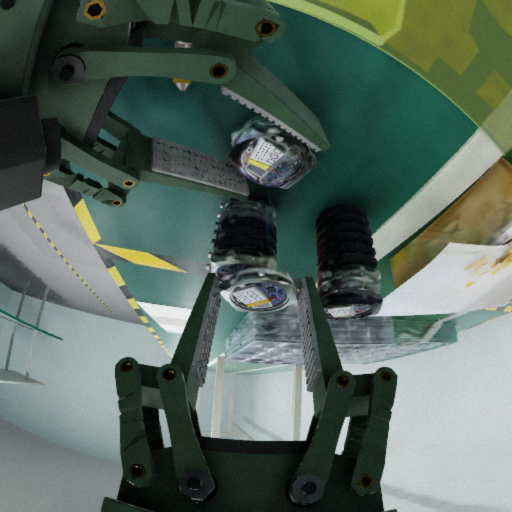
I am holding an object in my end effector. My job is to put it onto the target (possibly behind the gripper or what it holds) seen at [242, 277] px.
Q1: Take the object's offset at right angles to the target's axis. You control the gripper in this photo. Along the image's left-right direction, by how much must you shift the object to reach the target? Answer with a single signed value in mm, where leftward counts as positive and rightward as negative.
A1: +12 mm
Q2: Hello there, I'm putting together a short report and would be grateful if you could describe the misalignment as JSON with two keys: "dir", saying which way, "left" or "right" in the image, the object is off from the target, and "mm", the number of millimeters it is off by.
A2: {"dir": "right", "mm": 12}
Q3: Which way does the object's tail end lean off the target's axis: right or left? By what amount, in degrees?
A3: right, 1°
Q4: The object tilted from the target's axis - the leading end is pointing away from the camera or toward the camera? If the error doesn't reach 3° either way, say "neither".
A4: away
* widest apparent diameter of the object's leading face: 66 px
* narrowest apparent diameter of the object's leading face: 35 px
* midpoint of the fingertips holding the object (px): [259, 289]
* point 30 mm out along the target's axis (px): [238, 321]
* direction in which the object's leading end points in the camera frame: [0.04, -0.78, 0.62]
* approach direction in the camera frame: [0.06, -0.88, 0.48]
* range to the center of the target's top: 16.9 cm
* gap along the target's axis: 5 mm
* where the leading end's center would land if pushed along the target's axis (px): [260, 278]
